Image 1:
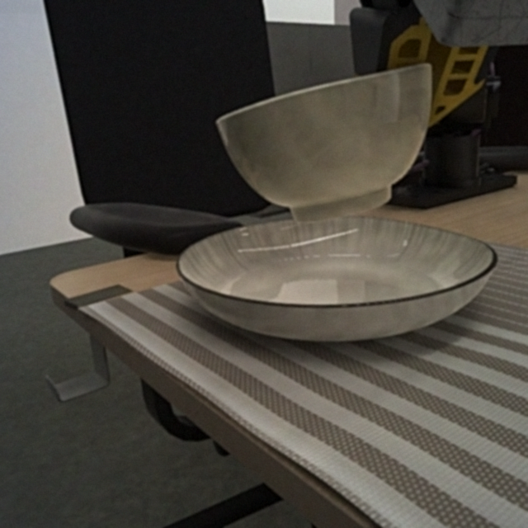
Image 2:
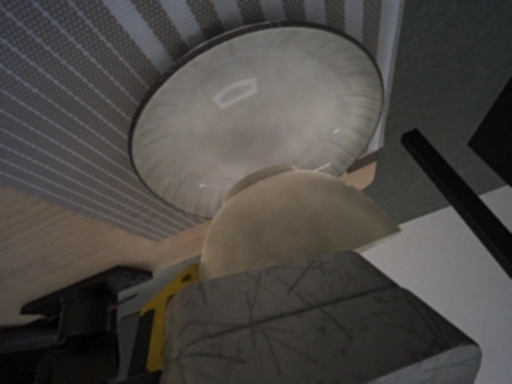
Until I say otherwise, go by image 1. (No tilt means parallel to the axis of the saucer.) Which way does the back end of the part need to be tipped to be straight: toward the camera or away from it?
The back end needs to be tipped toward the camera.

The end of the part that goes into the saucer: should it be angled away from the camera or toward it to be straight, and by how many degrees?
Away from the camera, 3°

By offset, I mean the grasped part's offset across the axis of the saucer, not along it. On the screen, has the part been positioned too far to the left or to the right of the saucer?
It has been positioned too far to the right.

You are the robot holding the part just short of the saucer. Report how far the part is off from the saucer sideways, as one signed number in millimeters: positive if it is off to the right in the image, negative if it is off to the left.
+6.9 mm

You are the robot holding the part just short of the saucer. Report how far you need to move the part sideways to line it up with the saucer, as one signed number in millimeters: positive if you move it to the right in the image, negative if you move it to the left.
-6.9 mm

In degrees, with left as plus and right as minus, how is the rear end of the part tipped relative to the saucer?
+11°

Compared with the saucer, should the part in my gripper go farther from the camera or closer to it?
It should go closer to the camera.

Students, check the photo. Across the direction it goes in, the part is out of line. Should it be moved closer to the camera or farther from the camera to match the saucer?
Closer

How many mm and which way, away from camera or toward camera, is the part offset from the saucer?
6.7 mm away from the camera.
